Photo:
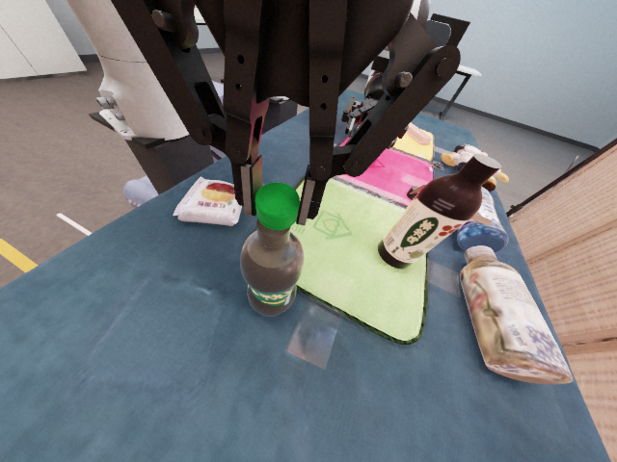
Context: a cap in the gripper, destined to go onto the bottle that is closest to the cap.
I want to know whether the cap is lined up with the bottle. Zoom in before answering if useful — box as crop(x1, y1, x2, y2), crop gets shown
crop(230, 160, 330, 260)
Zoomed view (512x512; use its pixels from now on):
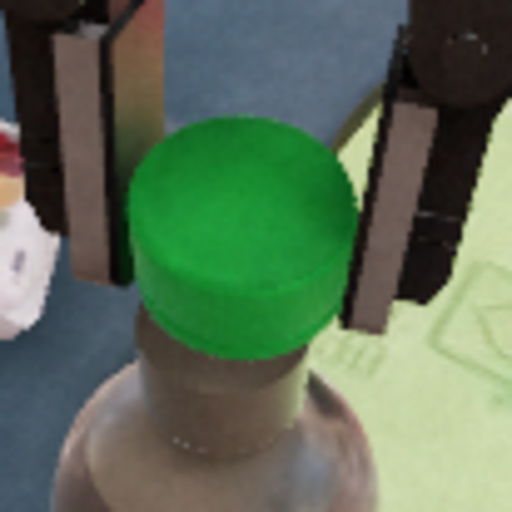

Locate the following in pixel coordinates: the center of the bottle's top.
[225, 324]

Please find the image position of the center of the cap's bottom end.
[245, 270]

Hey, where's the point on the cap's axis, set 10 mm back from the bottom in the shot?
[245, 230]

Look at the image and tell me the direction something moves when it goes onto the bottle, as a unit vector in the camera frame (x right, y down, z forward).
[-0.16, 0.62, 0.77]

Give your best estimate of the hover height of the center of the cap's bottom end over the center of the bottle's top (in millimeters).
7

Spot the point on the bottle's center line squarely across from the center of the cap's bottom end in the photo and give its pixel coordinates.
[226, 293]

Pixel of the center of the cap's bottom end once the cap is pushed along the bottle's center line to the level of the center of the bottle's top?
[244, 301]

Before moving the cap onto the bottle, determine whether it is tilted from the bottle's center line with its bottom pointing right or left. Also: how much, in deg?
2 degrees right

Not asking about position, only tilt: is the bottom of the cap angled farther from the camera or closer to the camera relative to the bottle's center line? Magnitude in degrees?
11 degrees farther

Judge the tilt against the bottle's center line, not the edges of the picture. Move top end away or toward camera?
away

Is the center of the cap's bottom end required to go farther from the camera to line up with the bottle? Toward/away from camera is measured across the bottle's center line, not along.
No

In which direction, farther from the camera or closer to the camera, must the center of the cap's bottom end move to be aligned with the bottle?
Closer
